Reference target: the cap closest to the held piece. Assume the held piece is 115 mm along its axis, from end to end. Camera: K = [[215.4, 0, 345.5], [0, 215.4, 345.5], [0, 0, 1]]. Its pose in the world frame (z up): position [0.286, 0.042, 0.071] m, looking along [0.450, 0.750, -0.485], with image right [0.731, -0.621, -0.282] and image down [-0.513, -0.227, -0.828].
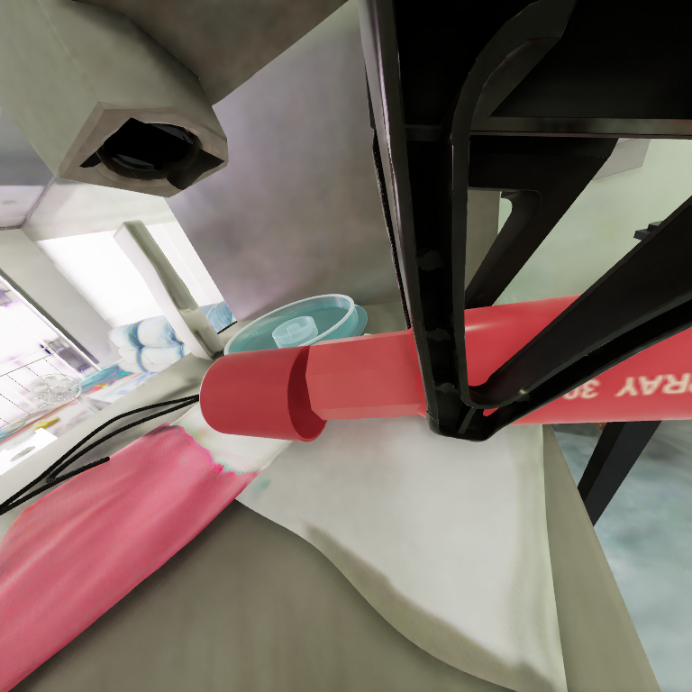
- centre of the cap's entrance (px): (313, 391)
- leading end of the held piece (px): (321, 378)
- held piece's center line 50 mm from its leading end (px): (471, 365)
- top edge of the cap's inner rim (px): (314, 348)
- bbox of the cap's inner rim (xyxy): [287, 347, 331, 438]
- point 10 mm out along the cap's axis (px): (339, 391)
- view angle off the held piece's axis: 71°
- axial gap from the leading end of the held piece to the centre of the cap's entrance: 3.0 mm
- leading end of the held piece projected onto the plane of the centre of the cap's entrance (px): (313, 379)
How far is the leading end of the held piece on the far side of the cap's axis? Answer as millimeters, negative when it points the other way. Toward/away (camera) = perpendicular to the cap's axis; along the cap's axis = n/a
0.0
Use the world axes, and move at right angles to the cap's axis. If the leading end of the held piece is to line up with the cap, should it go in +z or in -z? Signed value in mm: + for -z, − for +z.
3.2
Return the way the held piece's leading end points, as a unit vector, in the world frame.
[-0.68, 0.73, 0.08]
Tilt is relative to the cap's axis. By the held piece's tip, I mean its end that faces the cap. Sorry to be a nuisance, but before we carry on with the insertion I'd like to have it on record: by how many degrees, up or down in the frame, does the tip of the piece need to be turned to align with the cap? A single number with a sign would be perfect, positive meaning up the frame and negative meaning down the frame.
+4°
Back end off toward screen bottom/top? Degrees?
Toward screen top, 4°
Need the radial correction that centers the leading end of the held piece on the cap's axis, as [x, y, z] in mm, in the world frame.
[-2.6, -1.6, -3.2]
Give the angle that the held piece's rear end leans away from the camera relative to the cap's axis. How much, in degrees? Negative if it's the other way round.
7
